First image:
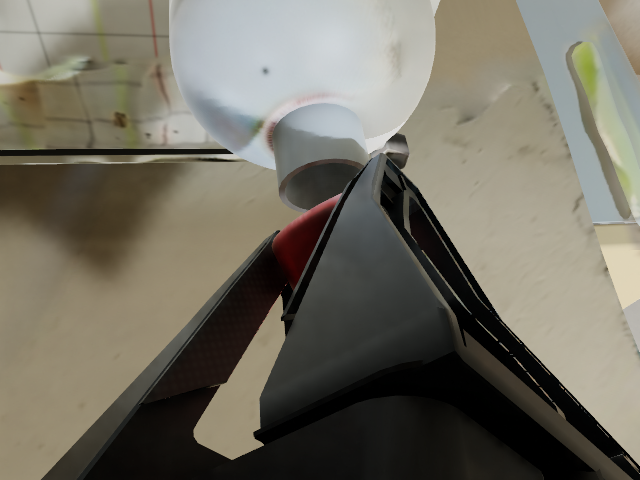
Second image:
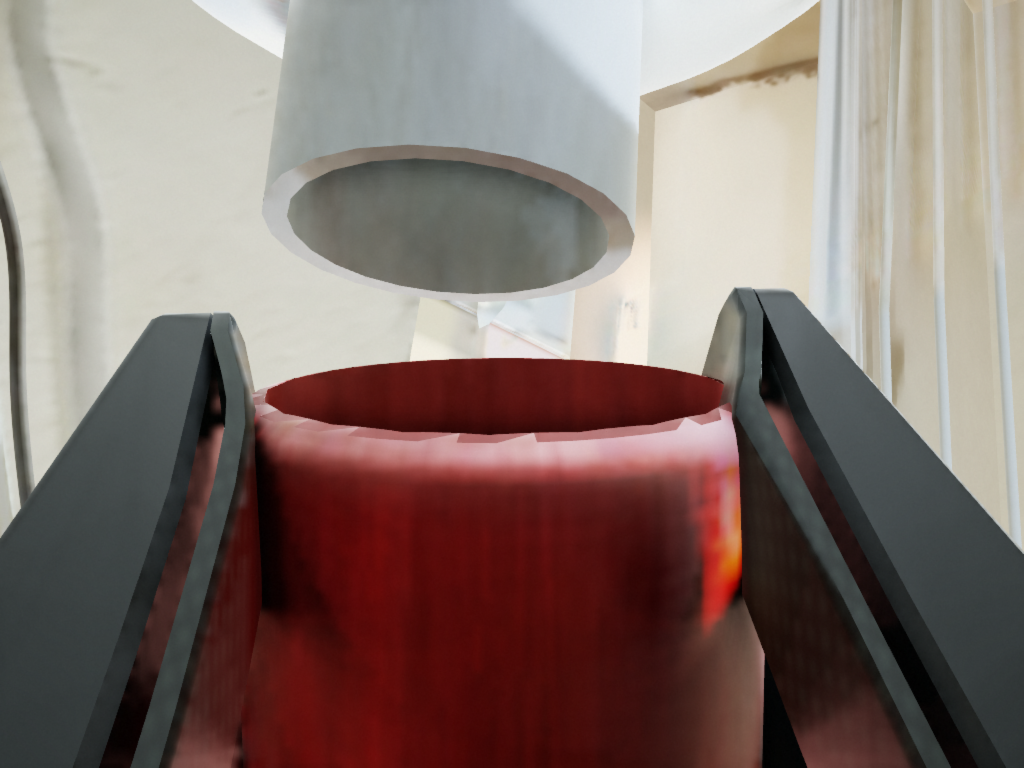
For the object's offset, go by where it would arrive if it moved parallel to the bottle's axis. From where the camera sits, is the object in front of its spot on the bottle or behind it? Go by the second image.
in front
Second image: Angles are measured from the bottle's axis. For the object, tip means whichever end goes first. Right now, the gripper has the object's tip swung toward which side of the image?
Left
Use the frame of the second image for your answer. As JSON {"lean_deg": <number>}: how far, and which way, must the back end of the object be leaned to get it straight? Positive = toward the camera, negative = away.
{"lean_deg": 26}
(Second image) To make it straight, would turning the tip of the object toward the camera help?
No
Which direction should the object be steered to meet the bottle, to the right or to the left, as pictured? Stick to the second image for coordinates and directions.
It should be steered to the left.
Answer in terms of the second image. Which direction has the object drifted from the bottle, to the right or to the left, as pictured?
It has drifted to the right.
